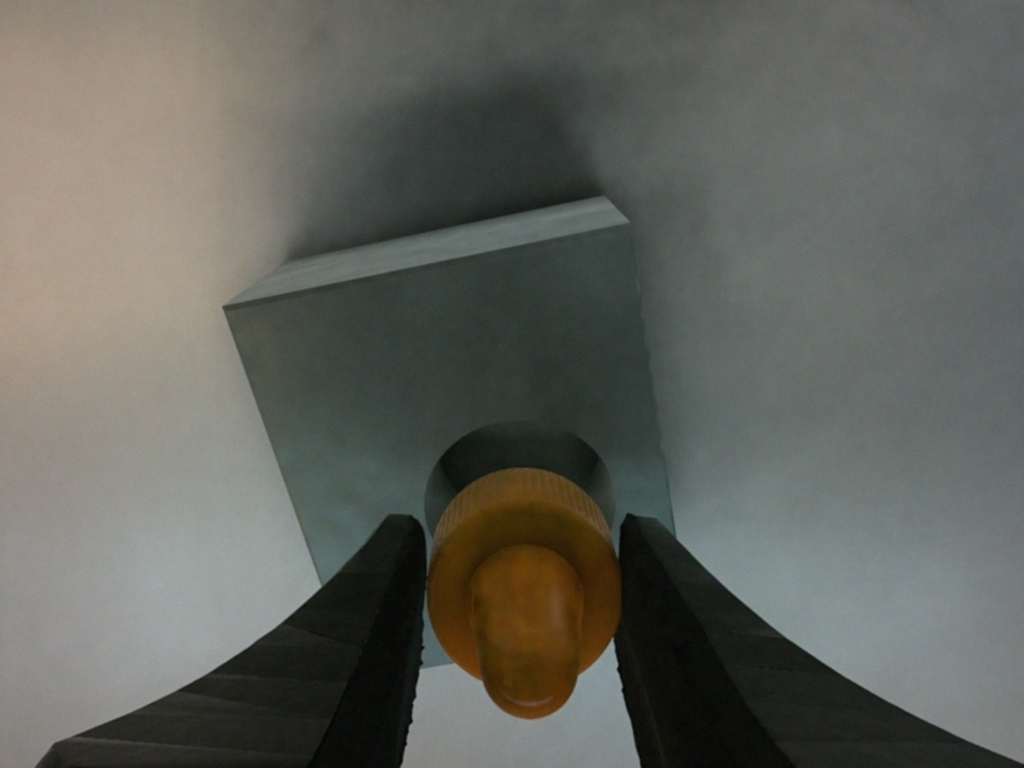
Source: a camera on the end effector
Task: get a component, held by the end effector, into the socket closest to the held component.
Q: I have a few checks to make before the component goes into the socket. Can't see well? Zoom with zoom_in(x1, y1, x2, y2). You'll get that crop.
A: zoom_in(200, 168, 800, 768)
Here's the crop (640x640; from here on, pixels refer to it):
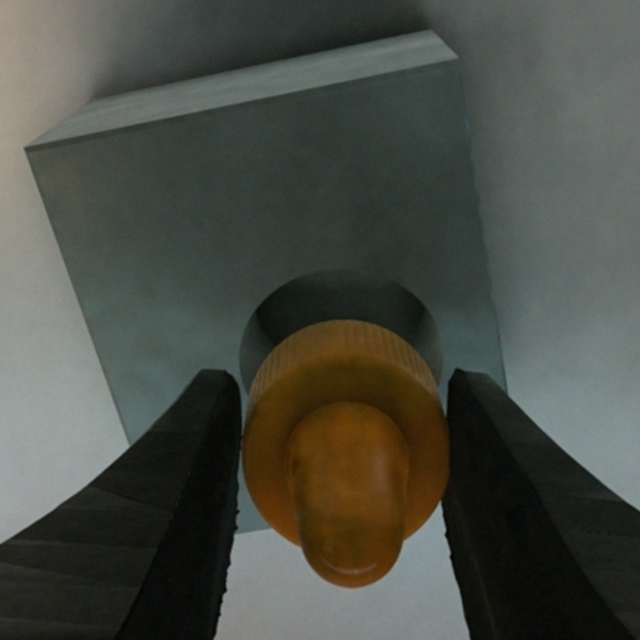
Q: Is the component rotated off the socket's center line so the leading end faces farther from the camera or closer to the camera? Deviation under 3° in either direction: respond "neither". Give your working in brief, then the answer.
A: If it were straight, the component would be seen about 34° from end-on
It's seen about 19° from end-on
Its tail end leans 34 - 19 = 15° closer to the camera, so its leading end points farther from the camera
Answer: Farther
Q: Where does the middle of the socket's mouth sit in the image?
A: (341, 362)
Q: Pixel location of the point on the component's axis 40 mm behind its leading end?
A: (351, 528)
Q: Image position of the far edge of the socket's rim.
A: (343, 447)
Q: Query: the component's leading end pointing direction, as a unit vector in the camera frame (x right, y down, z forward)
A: [-0.01, -0.10, 1.00]
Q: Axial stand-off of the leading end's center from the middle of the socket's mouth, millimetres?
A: 16.2 mm
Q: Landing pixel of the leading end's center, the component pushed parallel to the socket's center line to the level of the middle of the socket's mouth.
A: (342, 362)
